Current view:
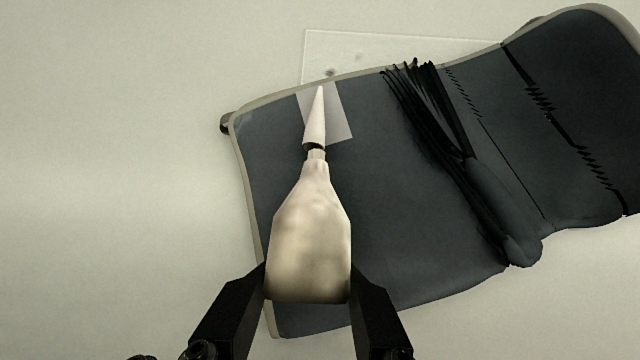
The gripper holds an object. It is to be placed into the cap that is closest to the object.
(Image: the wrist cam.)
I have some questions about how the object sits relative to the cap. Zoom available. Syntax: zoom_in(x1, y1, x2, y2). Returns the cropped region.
zoom_in(240, 120, 350, 230)
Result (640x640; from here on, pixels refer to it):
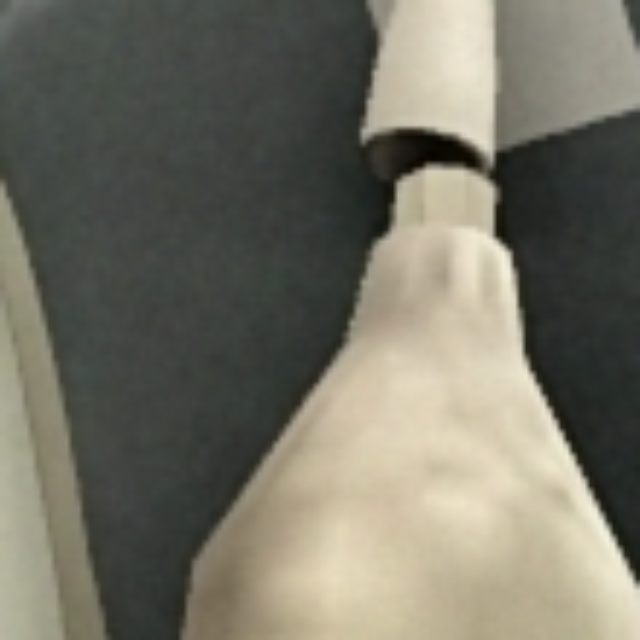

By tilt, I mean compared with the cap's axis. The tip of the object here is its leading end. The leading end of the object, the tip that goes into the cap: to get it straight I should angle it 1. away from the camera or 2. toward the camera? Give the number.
2

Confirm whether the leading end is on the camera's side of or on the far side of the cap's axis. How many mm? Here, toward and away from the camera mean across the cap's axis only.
3.0 mm to the camera's side

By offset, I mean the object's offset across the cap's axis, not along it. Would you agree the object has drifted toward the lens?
Yes

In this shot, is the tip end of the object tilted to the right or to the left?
It's tilted to the left.

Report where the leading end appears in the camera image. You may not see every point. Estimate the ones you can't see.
x=446, y=195

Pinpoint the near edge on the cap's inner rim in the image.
x=427, y=133

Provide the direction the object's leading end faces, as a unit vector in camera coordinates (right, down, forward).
[0.05, -0.89, 0.45]

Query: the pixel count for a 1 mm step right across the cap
8.5

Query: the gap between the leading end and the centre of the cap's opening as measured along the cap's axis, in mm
5.4

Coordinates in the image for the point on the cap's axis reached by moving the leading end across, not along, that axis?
x=419, y=203

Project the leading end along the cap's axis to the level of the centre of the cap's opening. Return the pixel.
x=451, y=152

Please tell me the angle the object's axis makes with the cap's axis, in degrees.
9
